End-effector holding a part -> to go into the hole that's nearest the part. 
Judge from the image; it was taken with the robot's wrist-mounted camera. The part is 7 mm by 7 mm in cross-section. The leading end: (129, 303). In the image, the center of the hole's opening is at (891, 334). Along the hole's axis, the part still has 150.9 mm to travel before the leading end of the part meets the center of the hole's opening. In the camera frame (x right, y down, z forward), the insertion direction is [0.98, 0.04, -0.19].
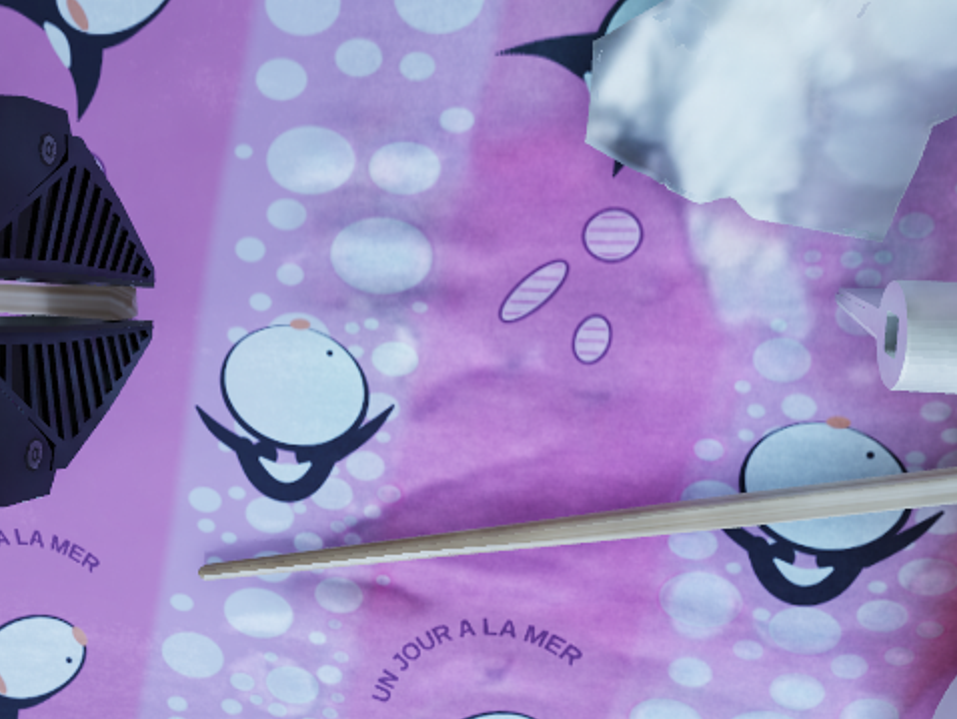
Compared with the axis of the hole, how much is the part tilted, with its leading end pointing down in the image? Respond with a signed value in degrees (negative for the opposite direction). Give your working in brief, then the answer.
Leading end at (129, 303)
30 mm back along its center line: (44, 298)
If it were straight, that would be at (1, 297)
The difference has a component of 0.5 px up in the image
At about 4.53 px/mm, that's 0.5 / 4.53 = 0.1 mm
Its back end leans asin(0.1 / 30) = 0° that way
Final answer: 0
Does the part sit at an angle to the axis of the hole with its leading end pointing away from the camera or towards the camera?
towards
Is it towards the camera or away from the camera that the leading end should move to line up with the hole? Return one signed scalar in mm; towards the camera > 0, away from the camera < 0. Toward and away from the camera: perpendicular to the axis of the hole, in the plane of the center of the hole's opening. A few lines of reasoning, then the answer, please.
Leading end at (129, 303), hole at (891, 334)
Gap along the axis ≈ 150.9 mm
Pushed straight in, it lands at (905, 339)
Its miss has a component of 14.4 px towards the camera
Scale that way ≈ 1.59 px/mm
Offset = 14.4 / 1.59 = 9.1 mm
Final answer: -9.1
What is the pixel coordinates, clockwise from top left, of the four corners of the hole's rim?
(887, 309), (899, 316), (895, 360), (883, 351)
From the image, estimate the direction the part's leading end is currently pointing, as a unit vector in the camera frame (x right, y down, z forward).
[0.83, 0.03, -0.55]
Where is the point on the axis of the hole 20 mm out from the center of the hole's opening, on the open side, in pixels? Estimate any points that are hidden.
(779, 329)
